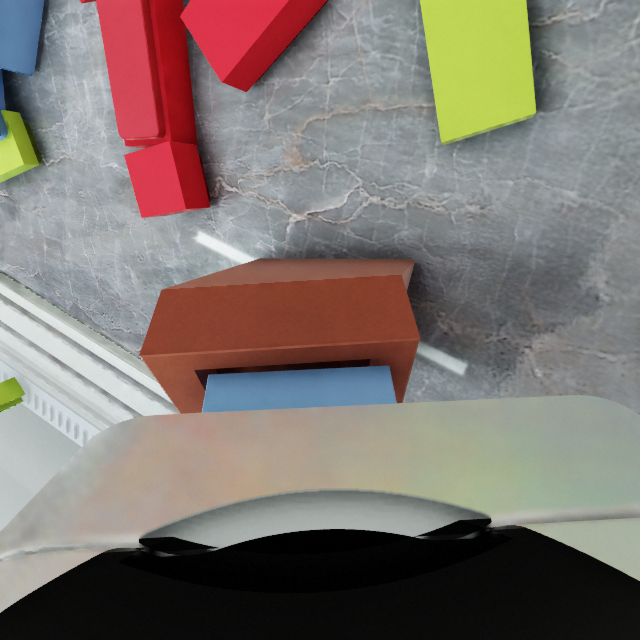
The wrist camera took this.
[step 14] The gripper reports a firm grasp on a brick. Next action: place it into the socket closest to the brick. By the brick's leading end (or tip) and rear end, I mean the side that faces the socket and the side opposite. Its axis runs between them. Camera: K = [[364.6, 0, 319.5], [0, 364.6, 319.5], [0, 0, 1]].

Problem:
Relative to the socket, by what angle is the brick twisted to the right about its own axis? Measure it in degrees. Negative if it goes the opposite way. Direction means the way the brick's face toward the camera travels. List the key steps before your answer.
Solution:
Across its leading end, its midline runs from (218,396) to (383,387)
Matched to the socket, that would run from (218,397) to (384,386)
So it's rolled about 1° to the right
=> 1
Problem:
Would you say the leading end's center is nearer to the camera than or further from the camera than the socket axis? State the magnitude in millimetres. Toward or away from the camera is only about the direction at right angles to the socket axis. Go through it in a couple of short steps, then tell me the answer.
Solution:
Leading end at (301,391), socket at (291,388)
Gap along the axis ≈ 0.5 mm
Pushed straight in, it lands at (301,390)
Its miss has a component of 2.4 px further from the camera
Scale that way ≈ 1.35 px/mm
Offset = 2.4 / 1.35 = 1.8 mm
=> Further, 1.8 mm
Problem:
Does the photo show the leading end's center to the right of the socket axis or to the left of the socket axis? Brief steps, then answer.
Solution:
Leading end at (301,391), socket at (291,388)
Gap along the axis ≈ 0.5 mm
Pushed straight in, it lands at (301,390)
Its miss has a component of 9.8 px to the right
Scale that way ≈ 2.62 px/mm
Offset = 9.8 / 2.62 = 3.7 mm
=> Right
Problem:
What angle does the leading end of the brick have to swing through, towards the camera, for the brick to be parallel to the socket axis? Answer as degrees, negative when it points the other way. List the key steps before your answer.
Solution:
If it were straight, the brick would be seen about 60° from end-on
It's seen about 61° from end-on
Its rear end leans 61 - 60 = 1° further from the camera, so its leading end points nearer to the camera
=> -1
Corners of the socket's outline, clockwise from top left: (193,370), (379,358), (373,403), (217,413)
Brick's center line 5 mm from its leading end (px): (301,403)
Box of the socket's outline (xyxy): [193, 358, 379, 413]
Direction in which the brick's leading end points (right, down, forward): [-0.05, -0.76, 0.64]
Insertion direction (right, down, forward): [-0.05, -0.75, 0.66]
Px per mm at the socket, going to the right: 2.6
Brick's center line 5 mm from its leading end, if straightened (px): (301,403)
